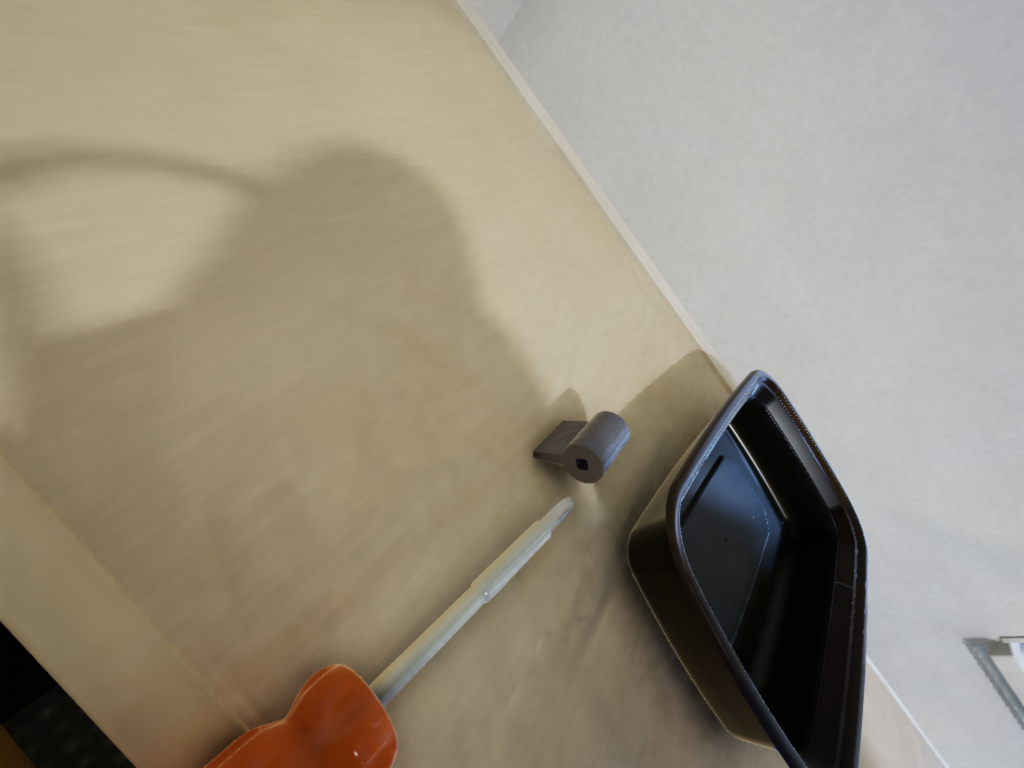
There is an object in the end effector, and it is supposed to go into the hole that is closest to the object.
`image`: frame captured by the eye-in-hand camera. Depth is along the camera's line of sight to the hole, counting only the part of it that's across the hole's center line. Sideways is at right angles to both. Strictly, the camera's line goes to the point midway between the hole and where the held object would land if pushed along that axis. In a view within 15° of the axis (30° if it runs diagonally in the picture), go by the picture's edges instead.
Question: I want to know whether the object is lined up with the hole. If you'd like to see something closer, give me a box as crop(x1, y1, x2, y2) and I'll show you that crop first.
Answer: crop(520, 440, 640, 560)
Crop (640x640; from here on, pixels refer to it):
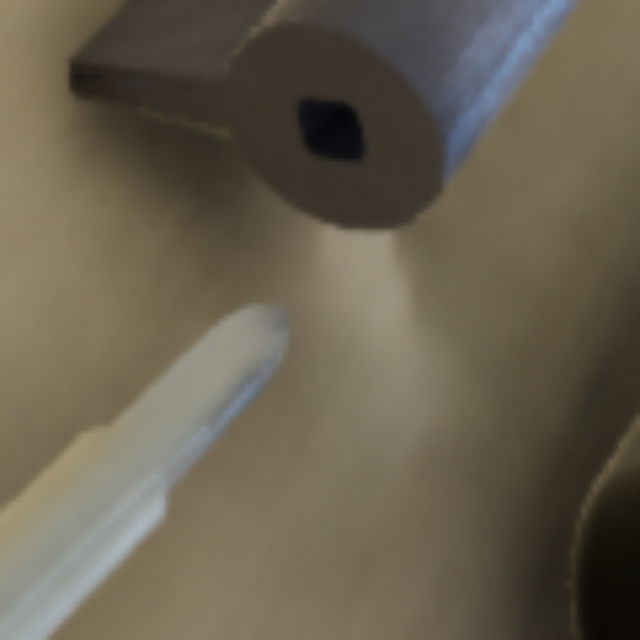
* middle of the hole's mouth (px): [331, 130]
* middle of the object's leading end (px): [284, 313]
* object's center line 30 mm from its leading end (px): [52, 545]
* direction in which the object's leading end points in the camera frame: [0.62, -0.35, 0.71]
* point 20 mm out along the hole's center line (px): [217, 272]
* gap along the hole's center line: 18.3 mm
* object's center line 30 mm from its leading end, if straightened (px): [85, 579]
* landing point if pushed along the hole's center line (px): [384, 179]
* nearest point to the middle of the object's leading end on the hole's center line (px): [227, 260]
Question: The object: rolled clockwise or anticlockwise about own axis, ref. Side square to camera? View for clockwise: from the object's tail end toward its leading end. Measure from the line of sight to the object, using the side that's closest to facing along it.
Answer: anticlockwise
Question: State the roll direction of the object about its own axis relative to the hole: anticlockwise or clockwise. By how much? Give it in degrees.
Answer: Hard to tell from this view: somewhere between 23.0 deg clockwise and 5.0 deg anticlockwise. A closer look or another angle would help.
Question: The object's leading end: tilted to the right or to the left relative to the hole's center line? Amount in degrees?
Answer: right, 5.8 deg
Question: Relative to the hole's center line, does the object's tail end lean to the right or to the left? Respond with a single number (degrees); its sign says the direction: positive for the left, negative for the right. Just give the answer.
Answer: +5.8
